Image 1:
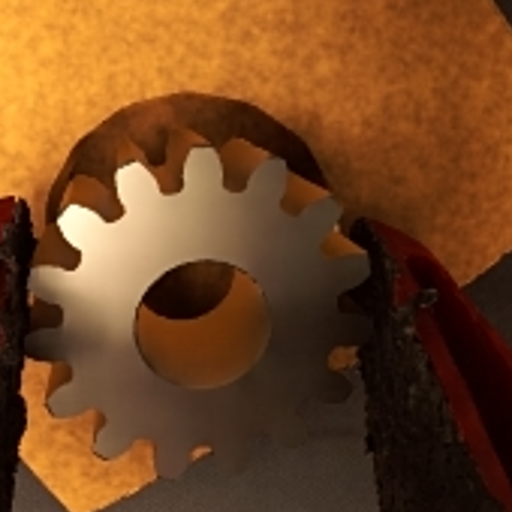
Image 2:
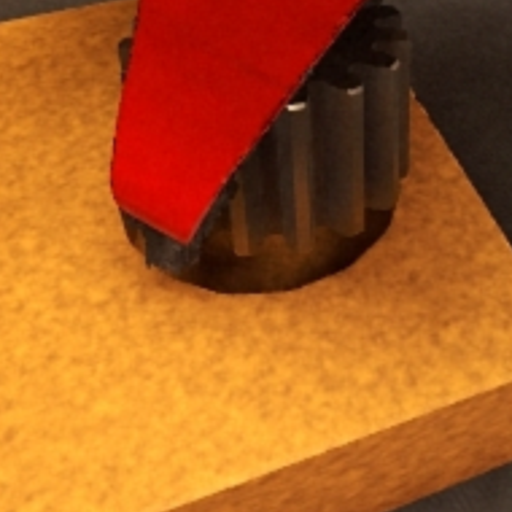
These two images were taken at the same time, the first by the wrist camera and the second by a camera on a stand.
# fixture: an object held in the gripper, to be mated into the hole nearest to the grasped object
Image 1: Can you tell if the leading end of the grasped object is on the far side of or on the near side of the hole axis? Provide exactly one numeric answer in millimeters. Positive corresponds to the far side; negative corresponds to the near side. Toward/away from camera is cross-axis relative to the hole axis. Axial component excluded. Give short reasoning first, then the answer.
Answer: Image 1: leading end at x=182, y=270, hole at x=190, y=242
Image 2: leading end at x=276, y=170, hole at x=261, y=181
Let g be the gap along the axis, d the offset away from image 1's camera, and s the offset to the right in image 1
s ≈ -0.2 mm
In image 1 it looks 4.4 mm out along the axis: 0.29 g + 0.96 d = 4.4
In image 2 it looks 1.5 mm out along the axis: 0.69 g - 0.41 d + 0.6 s = 1.5
Solving: g = 4.3 mm, d = 3.3 mm
=> 3.3
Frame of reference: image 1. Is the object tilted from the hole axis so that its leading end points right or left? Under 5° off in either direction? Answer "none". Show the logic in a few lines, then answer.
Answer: Leading end at x=182, y=270
20 mm back along its center line: x=198, y=312
If it were straight, that would be at x=171, y=322
The difference has a component of 24.4 px right
At about 8.21 px/mm, that's 24.4 / 8.21 = 3.0 mm
Its back end leans asin(3.0 / 20) = 9° that way, so its leading end points left
=> Left
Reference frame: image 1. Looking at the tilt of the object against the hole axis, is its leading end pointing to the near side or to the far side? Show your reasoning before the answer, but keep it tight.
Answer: Leading end at x=182, y=270
20 mm back along its center line: x=198, y=312
If it were straight, that would be at x=171, y=322
The difference has a component of 14.1 px to the near side
At about 7.51 px/mm, that's 14.1 / 7.51 = 1.9 mm
Its back end leans asin(1.9 / 20) = 5° that way, so its leading end points to the far side
=> Far side
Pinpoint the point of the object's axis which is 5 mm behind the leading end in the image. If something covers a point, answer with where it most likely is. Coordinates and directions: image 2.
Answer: x=275, y=145
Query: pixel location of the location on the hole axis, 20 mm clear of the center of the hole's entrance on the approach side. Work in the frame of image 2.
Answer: x=253, y=90
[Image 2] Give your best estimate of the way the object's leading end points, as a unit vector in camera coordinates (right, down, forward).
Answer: [-0.03, 0.85, 0.53]
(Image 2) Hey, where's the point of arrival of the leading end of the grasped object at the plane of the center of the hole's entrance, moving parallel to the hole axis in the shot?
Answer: x=278, y=189
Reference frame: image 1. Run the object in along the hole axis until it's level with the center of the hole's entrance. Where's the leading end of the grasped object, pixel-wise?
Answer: x=184, y=261
